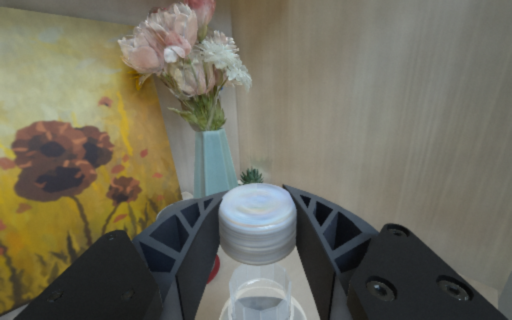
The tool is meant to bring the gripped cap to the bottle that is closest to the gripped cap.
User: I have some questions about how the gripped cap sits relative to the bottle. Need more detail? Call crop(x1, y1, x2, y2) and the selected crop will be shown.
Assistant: crop(120, 110, 330, 320)
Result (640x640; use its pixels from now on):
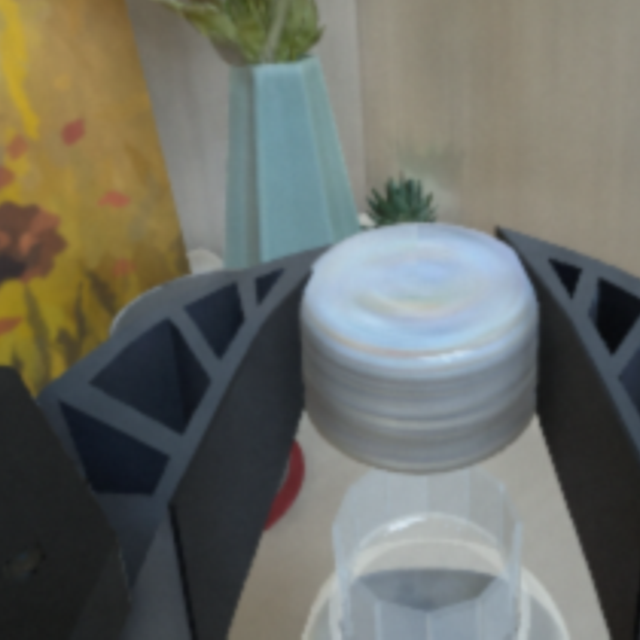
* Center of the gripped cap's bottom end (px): (421, 377)
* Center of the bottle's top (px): (426, 524)
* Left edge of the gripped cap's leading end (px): (303, 381)
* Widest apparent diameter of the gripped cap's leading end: 239 px
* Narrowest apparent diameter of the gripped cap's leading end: 171 px
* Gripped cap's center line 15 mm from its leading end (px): (419, 306)
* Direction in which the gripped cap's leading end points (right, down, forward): [0.02, 0.92, 0.39]
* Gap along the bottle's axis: 3.07 cm
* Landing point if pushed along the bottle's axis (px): (426, 512)
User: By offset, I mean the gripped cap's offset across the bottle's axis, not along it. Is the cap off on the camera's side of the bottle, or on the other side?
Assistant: the other side
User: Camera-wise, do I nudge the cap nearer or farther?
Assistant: nearer
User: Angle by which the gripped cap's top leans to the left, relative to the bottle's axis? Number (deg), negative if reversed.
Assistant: -1
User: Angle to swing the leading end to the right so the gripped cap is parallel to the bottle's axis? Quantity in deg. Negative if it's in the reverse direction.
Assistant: 1
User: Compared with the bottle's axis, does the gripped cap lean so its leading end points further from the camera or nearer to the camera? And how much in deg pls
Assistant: Further, 4°
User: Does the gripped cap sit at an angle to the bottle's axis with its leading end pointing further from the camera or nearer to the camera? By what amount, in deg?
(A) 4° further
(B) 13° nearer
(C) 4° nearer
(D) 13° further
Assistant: A
